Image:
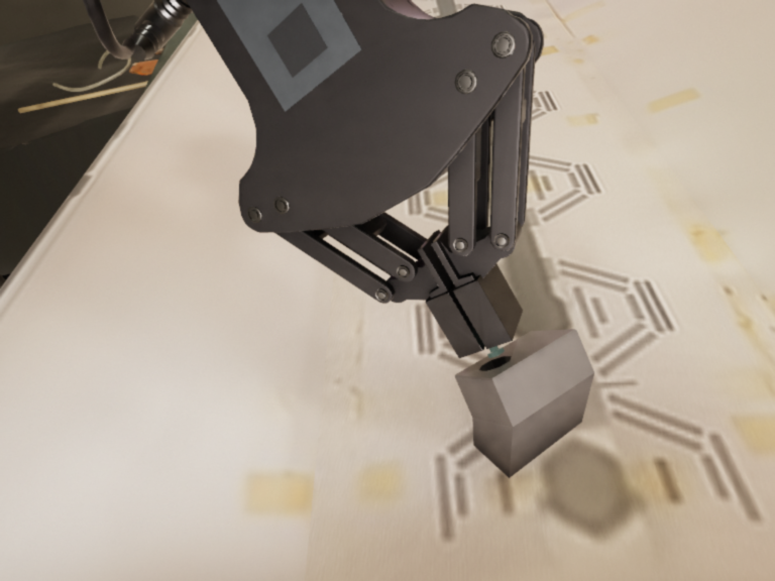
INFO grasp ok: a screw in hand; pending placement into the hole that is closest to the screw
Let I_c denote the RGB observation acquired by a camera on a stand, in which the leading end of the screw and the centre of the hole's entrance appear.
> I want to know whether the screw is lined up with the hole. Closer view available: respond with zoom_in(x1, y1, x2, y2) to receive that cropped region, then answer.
zoom_in(430, 300, 540, 410)
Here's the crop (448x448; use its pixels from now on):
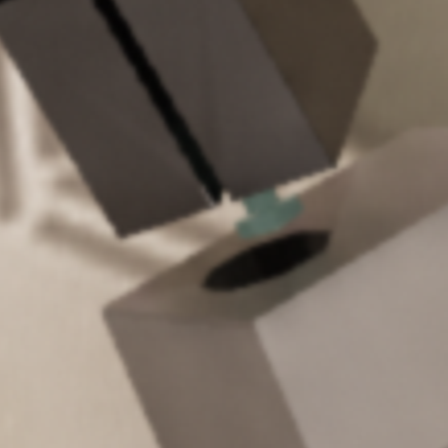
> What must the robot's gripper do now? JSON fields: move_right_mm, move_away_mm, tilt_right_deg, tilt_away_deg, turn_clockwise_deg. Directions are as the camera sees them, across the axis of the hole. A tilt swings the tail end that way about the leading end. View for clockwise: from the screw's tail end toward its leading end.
{"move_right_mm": -1.4, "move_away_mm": -2.7, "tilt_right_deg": 4, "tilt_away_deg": -8, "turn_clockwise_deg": 0}
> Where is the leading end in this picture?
(275, 229)
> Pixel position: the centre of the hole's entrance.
(266, 260)
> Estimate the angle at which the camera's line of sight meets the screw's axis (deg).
83
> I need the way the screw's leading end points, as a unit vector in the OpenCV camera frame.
[0.44, 0.89, -0.09]
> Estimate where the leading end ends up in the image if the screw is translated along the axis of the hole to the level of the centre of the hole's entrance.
(281, 242)
